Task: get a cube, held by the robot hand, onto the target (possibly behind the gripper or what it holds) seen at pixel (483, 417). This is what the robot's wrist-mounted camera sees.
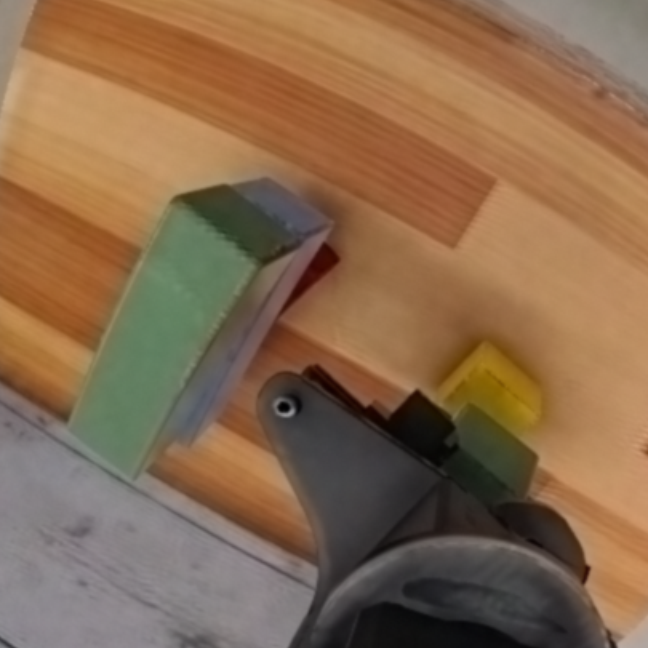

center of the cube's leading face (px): (477, 458)
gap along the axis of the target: 29 mm
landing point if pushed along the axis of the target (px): (484, 417)

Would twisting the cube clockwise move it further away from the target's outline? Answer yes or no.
No

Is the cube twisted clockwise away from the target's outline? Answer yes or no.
No

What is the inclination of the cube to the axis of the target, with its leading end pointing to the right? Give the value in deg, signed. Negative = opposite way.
8.8

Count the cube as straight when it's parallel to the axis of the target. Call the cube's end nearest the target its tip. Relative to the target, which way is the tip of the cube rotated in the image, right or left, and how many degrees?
Right, 8.8 degrees

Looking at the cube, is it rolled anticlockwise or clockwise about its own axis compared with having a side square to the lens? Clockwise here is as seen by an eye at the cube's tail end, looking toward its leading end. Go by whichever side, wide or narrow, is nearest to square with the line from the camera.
clockwise

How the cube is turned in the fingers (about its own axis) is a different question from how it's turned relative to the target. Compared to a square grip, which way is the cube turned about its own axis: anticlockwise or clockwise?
anticlockwise

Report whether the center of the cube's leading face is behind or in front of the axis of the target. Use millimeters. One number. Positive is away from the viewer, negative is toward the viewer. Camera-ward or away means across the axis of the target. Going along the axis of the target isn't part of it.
0
